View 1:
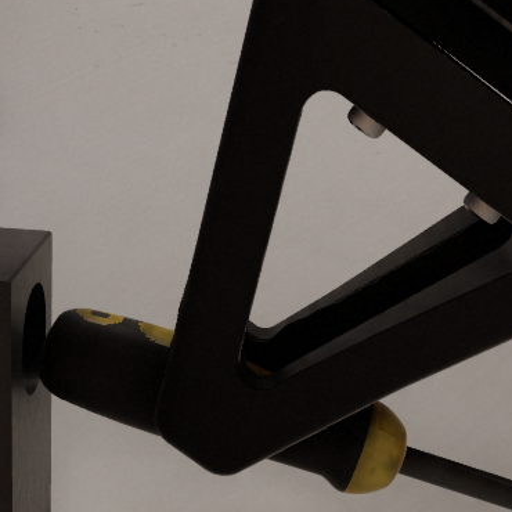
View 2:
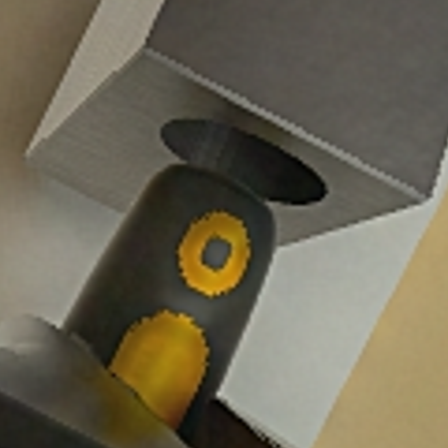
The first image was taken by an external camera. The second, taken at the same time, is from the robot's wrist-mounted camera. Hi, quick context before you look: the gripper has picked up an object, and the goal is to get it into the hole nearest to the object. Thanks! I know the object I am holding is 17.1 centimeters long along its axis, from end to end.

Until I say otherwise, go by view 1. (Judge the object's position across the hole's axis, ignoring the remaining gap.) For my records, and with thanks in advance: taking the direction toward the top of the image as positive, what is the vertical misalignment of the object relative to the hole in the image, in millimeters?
-1 mm

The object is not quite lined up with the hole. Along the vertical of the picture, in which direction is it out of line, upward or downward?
Downward

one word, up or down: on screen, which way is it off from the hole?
down

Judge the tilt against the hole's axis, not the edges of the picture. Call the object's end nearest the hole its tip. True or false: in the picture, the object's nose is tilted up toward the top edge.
True

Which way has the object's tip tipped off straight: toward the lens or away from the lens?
Toward the lens, by 4°.
